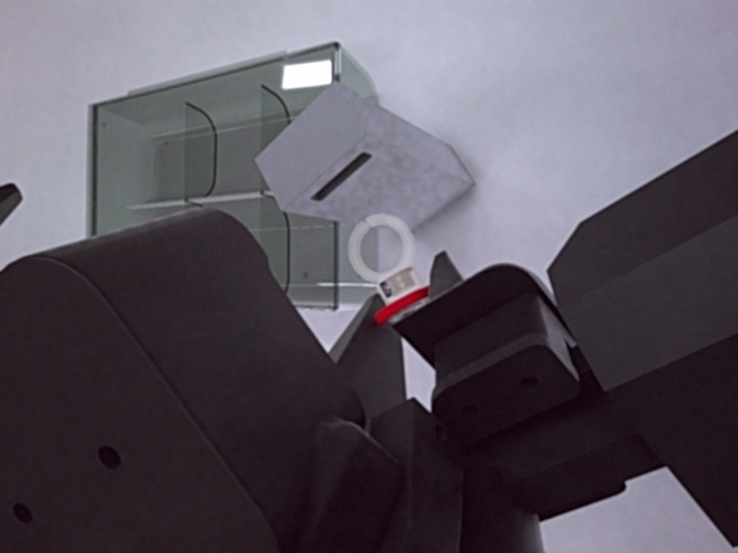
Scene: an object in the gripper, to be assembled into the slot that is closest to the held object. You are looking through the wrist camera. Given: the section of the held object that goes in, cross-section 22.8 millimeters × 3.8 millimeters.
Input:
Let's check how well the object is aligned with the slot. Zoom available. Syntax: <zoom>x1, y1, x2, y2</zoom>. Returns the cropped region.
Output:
<zoom>250, 80, 490, 320</zoom>
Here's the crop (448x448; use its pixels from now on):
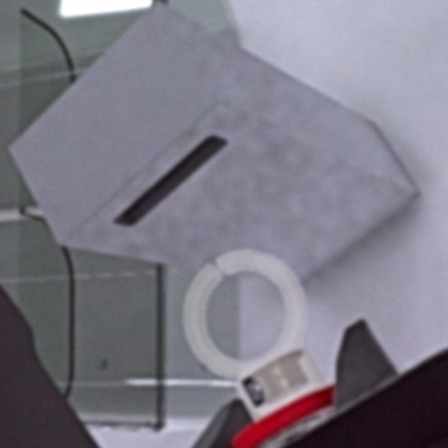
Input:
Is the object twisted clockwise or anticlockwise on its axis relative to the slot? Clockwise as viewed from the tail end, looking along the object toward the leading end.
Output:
Clockwise
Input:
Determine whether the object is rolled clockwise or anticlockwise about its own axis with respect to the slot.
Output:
Clockwise
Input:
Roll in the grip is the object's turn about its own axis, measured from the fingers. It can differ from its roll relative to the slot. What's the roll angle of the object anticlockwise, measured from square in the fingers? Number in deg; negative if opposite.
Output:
-5
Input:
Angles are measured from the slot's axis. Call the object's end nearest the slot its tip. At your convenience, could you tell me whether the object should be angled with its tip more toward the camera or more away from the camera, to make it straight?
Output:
Away
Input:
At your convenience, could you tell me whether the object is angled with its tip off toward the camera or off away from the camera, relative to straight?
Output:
Toward
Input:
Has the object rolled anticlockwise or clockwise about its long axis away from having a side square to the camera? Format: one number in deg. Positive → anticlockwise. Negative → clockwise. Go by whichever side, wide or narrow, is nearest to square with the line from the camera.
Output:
+18
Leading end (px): (214, 261)
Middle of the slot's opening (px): (169, 182)
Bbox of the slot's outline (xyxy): [109, 132, 231, 227]
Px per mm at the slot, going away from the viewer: 2.5
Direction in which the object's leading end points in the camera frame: [-0.47, -0.86, 0.20]
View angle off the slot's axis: 63 degrees
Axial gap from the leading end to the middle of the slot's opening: 18.0 mm
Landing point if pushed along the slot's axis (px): (169, 182)
